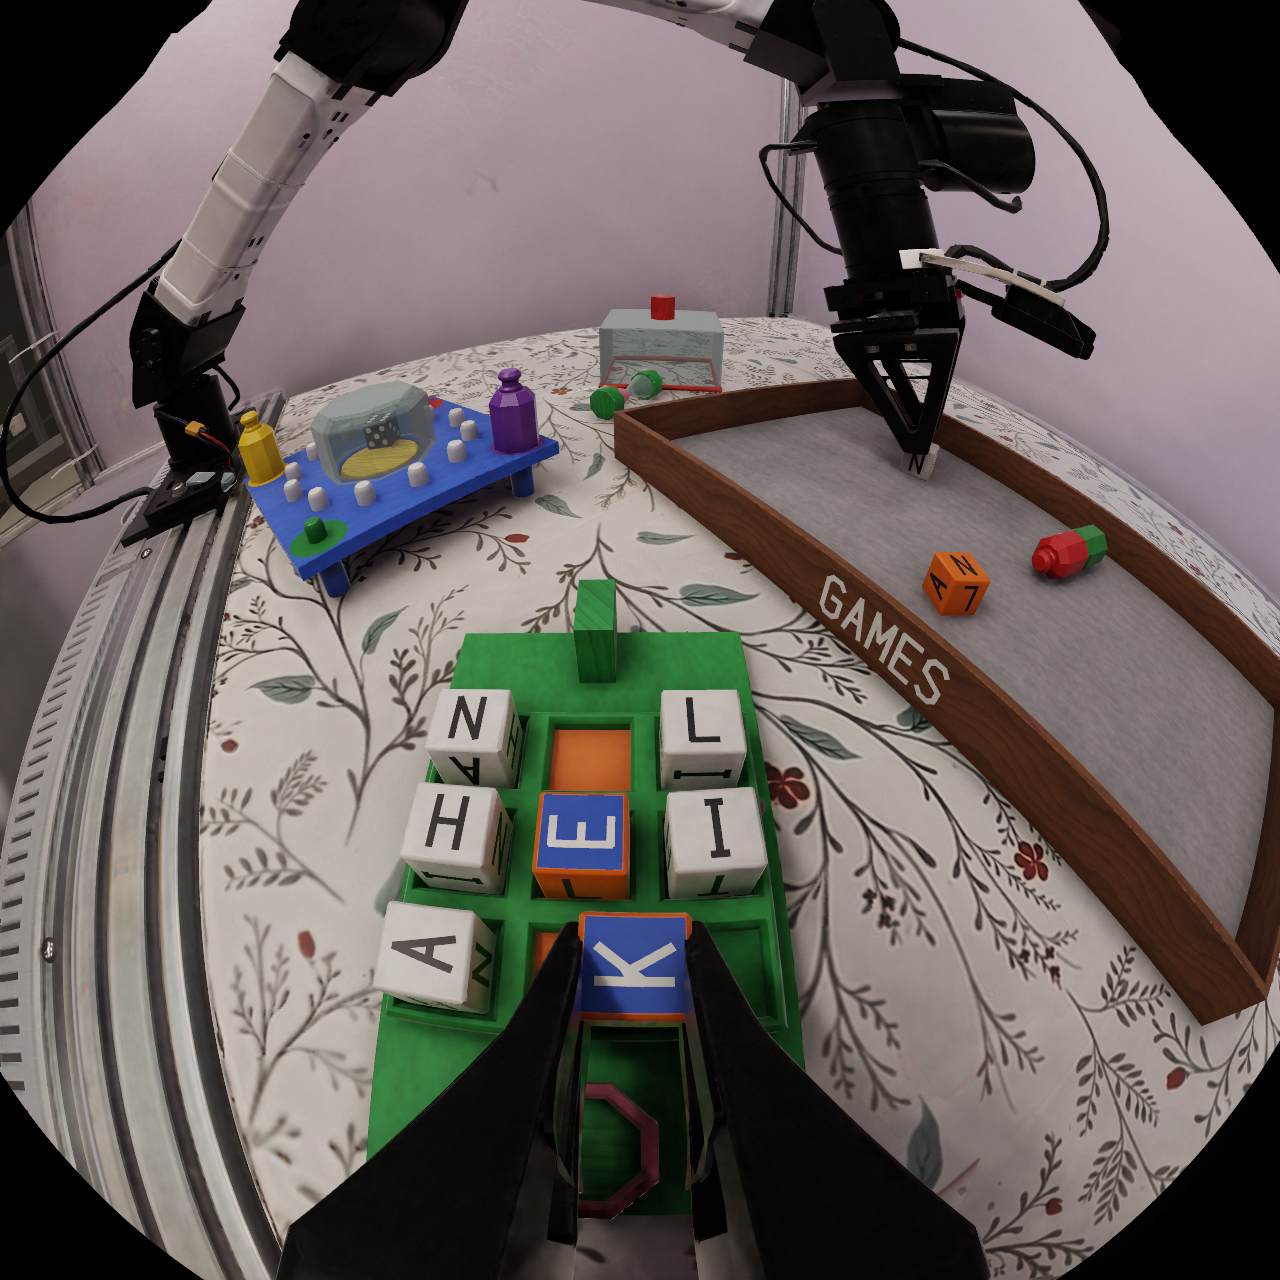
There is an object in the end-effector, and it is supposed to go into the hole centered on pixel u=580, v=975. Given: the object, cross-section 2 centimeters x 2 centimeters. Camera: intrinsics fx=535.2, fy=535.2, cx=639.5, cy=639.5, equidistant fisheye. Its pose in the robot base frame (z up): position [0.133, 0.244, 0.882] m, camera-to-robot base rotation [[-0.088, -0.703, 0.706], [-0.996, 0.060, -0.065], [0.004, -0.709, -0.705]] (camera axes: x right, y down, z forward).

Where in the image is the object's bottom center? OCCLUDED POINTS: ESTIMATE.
(634, 981)
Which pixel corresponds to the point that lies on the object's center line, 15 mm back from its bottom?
(634, 969)
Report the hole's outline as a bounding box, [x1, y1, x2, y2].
[523, 923, 635, 1027]
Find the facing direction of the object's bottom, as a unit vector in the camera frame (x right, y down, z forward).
[-0.01, 0.71, 0.70]
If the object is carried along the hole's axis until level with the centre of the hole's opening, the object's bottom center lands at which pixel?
(634, 984)
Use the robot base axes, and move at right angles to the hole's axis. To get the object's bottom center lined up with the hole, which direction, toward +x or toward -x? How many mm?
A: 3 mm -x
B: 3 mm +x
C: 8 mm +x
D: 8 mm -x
B
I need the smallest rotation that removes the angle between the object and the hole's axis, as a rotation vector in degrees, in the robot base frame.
[-1, 0, 0]
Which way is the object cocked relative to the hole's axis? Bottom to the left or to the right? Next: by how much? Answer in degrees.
1° left
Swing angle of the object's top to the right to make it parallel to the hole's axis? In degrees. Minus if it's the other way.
-1
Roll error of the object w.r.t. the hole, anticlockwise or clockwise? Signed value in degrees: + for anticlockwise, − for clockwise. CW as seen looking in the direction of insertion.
-1
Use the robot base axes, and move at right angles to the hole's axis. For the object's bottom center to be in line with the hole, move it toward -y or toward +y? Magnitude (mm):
11 mm +y
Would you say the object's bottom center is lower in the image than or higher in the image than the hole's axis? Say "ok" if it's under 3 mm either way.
ok
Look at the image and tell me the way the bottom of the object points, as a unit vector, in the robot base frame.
[0.00, 0.01, -1.00]
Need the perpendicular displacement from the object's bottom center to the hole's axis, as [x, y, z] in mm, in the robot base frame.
[2.9, 11.3, 0.0]
